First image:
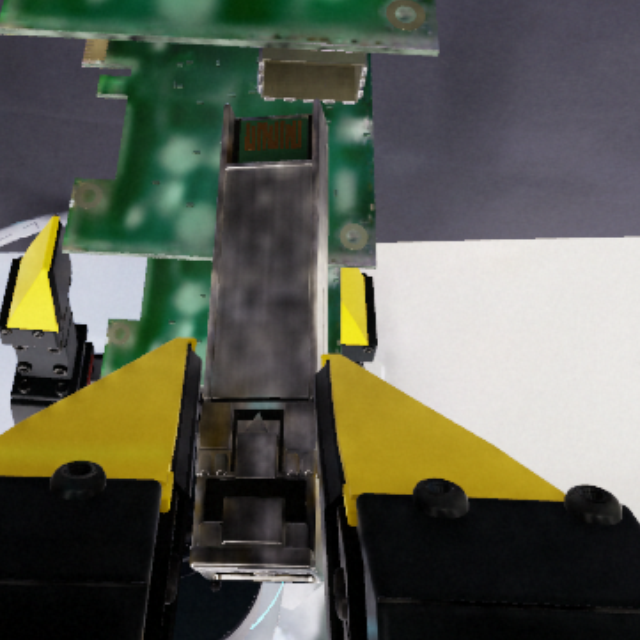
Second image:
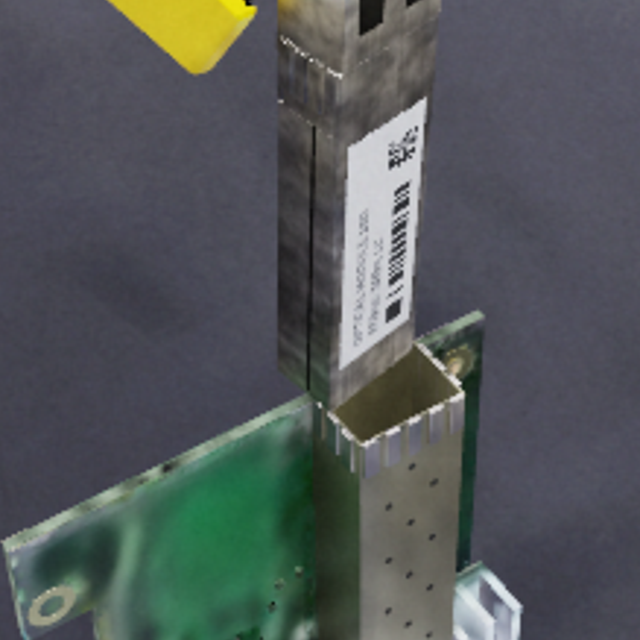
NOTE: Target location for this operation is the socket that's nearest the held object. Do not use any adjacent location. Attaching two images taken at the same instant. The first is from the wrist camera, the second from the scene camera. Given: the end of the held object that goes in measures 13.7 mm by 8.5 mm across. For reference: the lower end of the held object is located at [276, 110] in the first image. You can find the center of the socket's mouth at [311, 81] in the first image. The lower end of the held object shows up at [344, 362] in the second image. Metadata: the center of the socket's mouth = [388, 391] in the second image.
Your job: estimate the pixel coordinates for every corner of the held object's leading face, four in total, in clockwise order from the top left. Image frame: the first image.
[222, 99], [320, 93], [329, 122], [235, 127]

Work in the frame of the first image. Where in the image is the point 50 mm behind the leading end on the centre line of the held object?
[261, 506]

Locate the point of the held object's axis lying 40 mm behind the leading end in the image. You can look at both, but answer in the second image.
[356, 86]

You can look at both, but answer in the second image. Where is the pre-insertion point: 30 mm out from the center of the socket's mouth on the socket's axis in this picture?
[390, 192]

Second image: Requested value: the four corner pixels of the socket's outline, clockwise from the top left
[313, 391], [413, 342], [462, 392], [360, 444]

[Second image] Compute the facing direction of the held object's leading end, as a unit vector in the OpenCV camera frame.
[-0.07, 0.72, 0.69]

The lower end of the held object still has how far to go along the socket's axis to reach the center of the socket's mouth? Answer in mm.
6.3 mm

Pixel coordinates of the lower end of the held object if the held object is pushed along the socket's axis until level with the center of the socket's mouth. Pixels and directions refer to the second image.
[345, 401]

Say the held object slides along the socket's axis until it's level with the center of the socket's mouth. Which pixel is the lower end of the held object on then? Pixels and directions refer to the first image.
[278, 73]

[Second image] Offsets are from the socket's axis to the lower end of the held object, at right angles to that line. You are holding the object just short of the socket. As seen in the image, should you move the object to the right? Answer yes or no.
Yes

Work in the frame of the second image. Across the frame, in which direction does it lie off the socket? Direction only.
left

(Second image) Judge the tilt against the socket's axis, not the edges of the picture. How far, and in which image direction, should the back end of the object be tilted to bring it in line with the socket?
2° to the left

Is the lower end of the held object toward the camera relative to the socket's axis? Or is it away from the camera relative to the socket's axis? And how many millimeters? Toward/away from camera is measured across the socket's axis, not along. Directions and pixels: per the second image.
toward, 1.5 mm

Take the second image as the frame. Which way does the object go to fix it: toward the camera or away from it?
Away from the camera, 1.5 mm.

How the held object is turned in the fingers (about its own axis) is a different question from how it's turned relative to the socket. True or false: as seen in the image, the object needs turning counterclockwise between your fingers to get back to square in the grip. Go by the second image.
False

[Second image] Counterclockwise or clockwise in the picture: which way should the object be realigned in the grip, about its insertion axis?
clockwise

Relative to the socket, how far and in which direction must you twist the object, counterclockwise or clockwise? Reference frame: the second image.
Twist it 12° clockwise.

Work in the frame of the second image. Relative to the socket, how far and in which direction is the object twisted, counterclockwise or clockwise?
It's twisted 12° counterclockwise.
